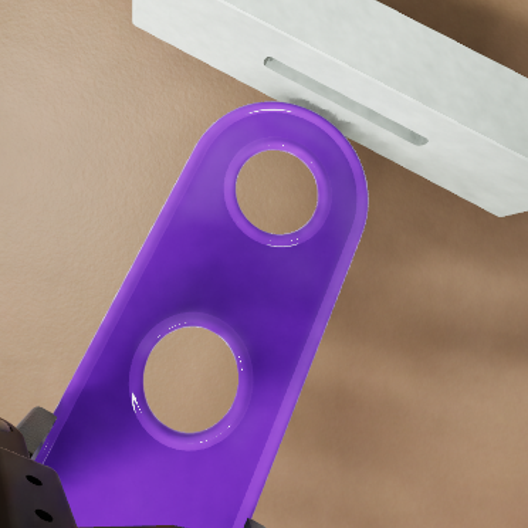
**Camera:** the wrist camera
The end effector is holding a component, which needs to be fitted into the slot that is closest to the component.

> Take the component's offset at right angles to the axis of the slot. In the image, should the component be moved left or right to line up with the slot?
Right

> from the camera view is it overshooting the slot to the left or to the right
to the left

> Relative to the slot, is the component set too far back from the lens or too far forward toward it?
Too far back from the lens, 10.2 mm.

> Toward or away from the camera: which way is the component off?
Away from the camera
